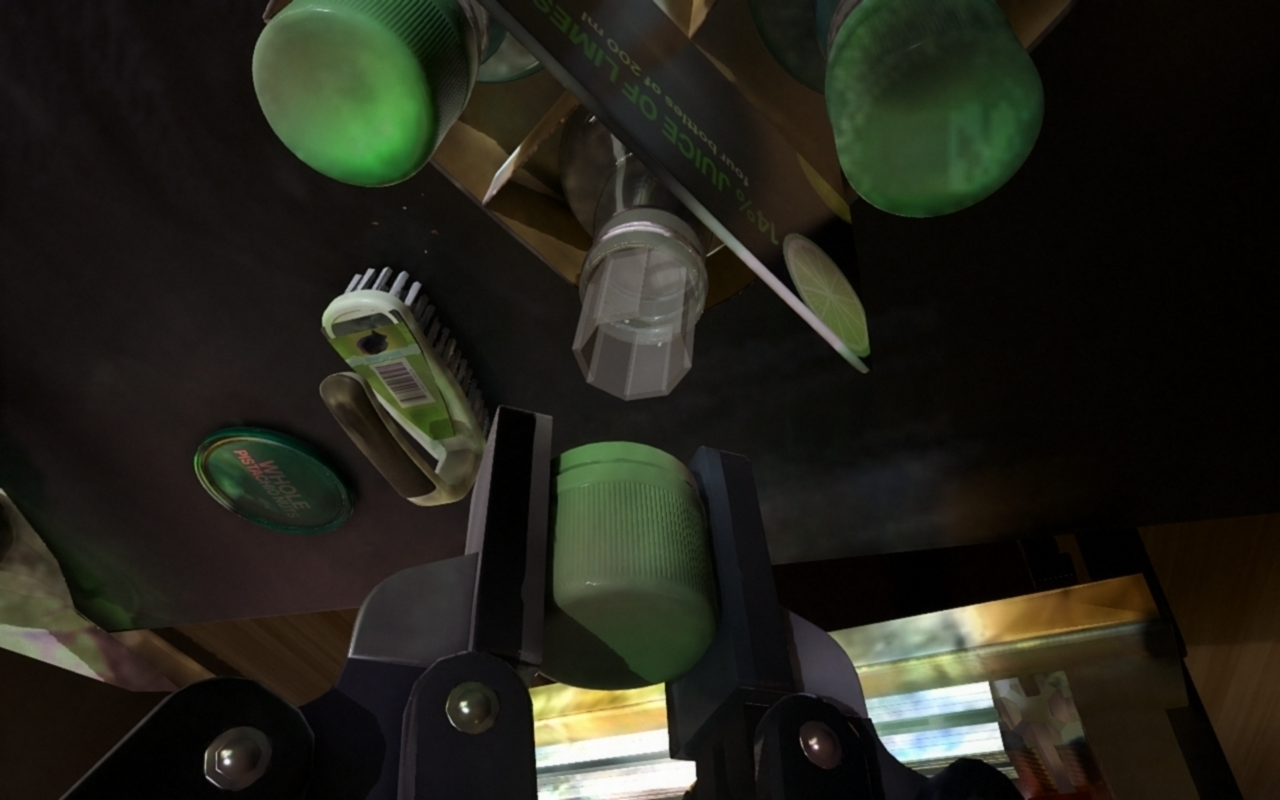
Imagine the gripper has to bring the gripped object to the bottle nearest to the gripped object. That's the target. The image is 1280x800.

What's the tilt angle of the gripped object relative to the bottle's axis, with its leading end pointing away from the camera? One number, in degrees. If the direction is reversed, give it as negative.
+3
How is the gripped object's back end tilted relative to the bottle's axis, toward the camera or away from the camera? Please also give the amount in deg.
toward, 3 degrees
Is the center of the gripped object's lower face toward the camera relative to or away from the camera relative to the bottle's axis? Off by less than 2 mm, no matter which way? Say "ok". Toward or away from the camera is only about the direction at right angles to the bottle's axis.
ok
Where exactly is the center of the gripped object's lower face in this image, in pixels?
(612,501)
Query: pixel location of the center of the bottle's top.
(631,358)
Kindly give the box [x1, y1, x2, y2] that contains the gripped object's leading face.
[524, 440, 698, 554]
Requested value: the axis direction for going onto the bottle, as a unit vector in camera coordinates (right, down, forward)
[0.10, -0.69, 0.72]
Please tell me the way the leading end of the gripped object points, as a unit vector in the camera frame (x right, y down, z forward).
[-0.06, -0.67, 0.74]
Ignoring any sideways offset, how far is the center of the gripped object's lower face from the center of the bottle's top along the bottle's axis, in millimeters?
31.3 mm
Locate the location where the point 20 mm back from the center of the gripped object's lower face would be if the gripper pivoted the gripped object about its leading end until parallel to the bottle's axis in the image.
(592,626)
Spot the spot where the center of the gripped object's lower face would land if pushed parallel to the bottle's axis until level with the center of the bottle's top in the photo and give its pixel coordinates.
(634,358)
